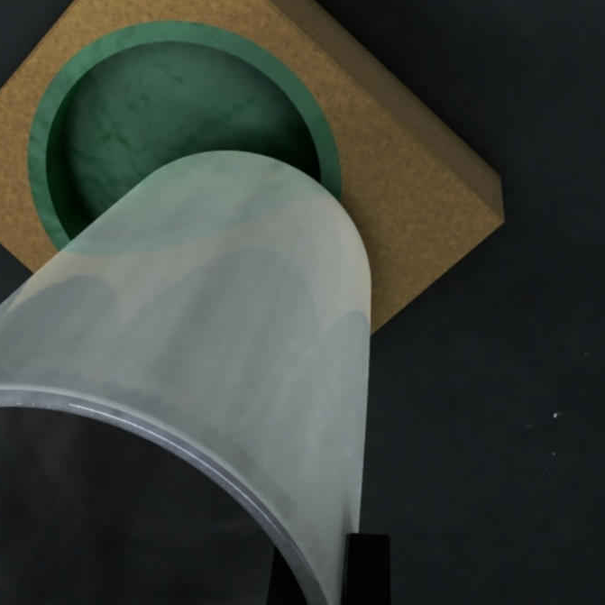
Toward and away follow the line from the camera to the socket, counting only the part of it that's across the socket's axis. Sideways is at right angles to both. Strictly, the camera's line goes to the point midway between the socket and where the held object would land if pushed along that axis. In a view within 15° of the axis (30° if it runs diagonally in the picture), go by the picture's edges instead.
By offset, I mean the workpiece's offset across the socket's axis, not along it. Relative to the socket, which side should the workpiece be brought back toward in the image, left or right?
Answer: Left

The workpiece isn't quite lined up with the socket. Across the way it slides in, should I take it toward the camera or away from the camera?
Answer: toward
